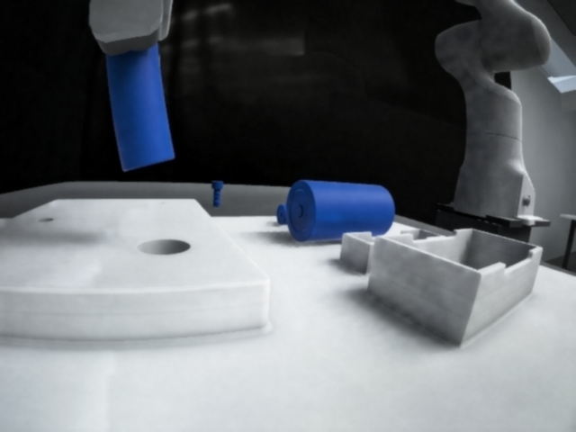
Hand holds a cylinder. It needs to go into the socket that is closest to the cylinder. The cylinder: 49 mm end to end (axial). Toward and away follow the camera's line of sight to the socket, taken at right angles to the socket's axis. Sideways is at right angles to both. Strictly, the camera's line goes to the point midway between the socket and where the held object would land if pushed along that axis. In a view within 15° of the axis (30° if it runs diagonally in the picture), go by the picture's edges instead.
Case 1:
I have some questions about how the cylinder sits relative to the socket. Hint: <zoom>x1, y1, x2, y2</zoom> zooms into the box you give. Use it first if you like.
<zoom>50, 20, 320, 290</zoom>
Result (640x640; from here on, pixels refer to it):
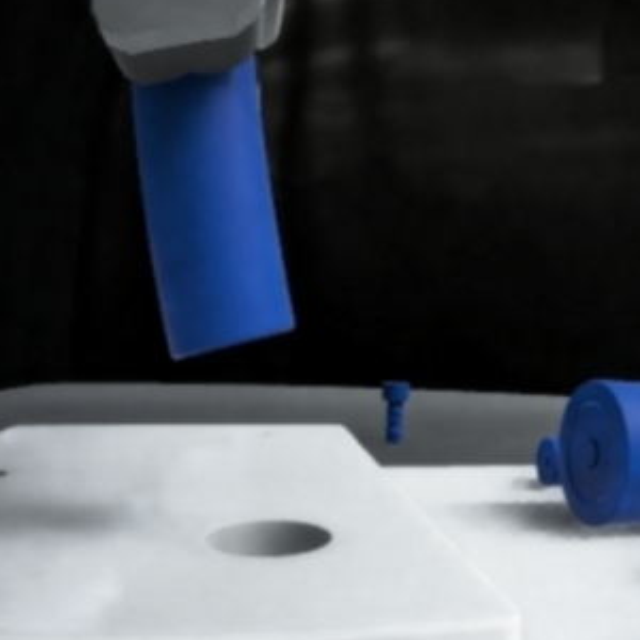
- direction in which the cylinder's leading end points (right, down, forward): [0.16, 0.95, 0.28]
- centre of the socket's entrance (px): (268, 536)
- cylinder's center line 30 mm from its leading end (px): (196, 114)

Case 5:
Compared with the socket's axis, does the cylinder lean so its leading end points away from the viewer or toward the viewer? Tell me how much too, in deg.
away, 0.2 degrees

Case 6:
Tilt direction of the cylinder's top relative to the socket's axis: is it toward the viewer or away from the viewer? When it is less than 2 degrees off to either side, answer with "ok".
ok

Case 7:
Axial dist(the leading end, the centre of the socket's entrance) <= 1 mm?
no

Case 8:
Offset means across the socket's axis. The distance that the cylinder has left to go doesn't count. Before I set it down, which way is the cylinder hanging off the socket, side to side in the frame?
Left
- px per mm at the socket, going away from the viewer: 2.2
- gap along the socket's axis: 24.4 mm
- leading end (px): (233, 344)
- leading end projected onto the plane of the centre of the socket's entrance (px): (234, 537)

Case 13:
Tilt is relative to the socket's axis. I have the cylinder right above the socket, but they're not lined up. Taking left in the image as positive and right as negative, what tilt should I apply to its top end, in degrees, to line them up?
-14.9°

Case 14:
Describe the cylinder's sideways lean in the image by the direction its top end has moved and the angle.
Left, 14.9°
